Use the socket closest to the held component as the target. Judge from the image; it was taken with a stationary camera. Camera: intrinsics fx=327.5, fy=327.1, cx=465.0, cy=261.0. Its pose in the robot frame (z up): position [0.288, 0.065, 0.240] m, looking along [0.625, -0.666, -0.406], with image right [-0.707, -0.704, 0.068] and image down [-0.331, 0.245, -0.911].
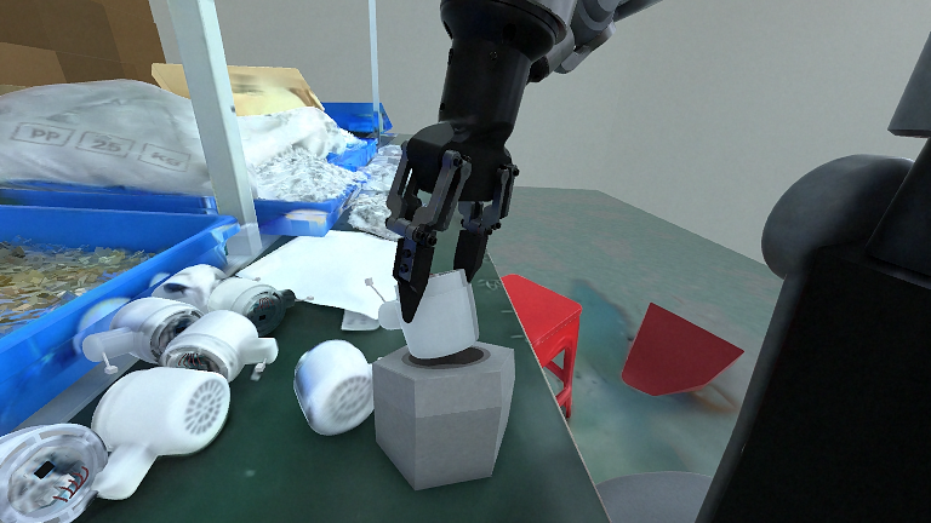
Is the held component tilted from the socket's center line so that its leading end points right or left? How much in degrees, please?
right, 11°

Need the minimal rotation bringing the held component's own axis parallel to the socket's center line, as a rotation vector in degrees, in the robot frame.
[8, -6, -5]

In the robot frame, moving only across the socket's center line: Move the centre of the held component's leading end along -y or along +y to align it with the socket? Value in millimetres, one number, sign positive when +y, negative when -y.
0.0

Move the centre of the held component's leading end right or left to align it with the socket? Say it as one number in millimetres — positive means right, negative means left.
0.1

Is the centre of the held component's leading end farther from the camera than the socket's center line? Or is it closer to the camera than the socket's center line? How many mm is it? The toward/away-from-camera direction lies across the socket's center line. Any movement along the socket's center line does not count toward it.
Hard to tell from this view: somewhere between 11.0 mm closer and 4.0 mm farther. A closer look or another angle would help.

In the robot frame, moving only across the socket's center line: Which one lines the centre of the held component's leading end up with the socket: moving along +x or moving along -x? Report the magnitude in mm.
-x, 0.1 mm

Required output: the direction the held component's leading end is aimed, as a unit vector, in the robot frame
[-0.47, 0.06, -0.88]

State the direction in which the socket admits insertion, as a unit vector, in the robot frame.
[-0.36, 0.23, -0.90]
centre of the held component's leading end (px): (446, 346)
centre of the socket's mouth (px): (446, 355)
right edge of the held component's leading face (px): (478, 338)
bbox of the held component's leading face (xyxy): [413, 335, 478, 360]
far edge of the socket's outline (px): (446, 345)
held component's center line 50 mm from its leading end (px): (431, 283)
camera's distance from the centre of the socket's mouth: 26.3 cm
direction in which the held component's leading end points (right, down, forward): [0.23, 0.97, 0.03]
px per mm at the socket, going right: 1.3
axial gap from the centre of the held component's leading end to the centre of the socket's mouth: 6.4 mm
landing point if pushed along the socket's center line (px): (446, 355)
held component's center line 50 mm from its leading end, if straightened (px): (443, 282)
